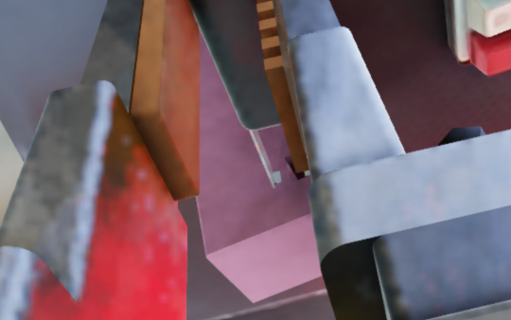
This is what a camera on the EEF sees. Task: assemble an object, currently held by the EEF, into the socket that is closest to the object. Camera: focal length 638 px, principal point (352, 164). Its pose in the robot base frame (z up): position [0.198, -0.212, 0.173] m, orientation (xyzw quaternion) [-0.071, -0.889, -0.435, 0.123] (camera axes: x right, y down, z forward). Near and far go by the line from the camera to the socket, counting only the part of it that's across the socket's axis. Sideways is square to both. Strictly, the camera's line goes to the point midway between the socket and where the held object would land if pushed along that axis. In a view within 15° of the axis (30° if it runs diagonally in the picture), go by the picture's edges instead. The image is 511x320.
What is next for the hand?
Tilt the object's rear end 7 deg left and 7 deg to the far side, pivoting on its leading end. Turn it 5 deg counterclockwise, as seen from its rear end. Move the object 5.8 mm right and 2.4 mm to the far side. Then guide it straight in.

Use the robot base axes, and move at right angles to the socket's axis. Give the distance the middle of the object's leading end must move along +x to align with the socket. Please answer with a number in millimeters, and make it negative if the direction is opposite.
-5.1

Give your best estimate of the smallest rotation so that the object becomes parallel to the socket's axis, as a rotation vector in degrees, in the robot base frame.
[6, 1, 8]

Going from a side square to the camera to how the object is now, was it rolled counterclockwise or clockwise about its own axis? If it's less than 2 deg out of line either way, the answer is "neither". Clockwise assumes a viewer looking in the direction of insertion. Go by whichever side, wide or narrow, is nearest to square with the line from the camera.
Clockwise

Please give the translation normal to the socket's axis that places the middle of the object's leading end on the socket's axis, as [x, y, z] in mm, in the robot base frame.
[-5.1, -1.3, -3.4]
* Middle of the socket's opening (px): (311, 160)
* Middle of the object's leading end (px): (292, 174)
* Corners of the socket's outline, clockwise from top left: (284, 157), (330, 139), (339, 163), (291, 182)
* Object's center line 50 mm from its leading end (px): (245, 39)
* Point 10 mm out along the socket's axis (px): (298, 138)
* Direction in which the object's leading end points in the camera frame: [0.09, 0.50, 0.86]
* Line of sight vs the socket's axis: 38 deg
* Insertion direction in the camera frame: [0.25, 0.54, 0.81]
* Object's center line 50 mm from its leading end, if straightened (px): (205, 33)
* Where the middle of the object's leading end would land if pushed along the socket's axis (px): (295, 178)
